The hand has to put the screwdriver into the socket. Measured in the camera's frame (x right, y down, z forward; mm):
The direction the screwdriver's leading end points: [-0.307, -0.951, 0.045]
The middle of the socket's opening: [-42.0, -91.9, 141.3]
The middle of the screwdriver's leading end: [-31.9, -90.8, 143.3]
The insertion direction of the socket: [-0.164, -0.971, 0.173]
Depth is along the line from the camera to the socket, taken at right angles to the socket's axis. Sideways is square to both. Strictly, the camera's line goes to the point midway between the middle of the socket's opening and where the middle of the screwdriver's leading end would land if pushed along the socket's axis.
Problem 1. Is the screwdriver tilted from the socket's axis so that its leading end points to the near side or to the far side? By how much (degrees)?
6° to the near side

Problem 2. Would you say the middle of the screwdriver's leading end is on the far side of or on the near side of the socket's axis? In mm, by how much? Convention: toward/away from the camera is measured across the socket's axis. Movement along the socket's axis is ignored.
0.8 mm to the far side

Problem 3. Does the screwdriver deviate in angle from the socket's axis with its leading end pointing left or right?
left

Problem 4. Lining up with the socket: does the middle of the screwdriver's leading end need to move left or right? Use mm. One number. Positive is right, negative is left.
-10.1
